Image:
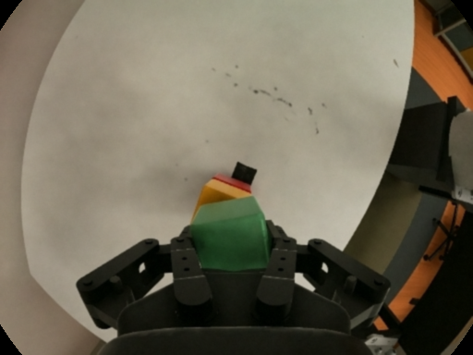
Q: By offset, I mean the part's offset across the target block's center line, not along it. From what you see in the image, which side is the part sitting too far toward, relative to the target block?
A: The right
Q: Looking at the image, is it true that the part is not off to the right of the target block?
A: No
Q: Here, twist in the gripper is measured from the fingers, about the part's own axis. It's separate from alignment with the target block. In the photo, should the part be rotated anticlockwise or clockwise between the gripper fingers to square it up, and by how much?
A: It should be rotated 11° clockwise between the fingers.
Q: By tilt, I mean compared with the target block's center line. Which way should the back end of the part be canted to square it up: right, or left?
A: It should be canted left.
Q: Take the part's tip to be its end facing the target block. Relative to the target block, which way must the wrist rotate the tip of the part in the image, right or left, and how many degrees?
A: Right, 5 degrees
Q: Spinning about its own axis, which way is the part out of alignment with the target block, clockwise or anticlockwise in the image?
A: It's out anticlockwise.
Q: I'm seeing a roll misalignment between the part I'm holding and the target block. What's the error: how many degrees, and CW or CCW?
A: 32° CCW
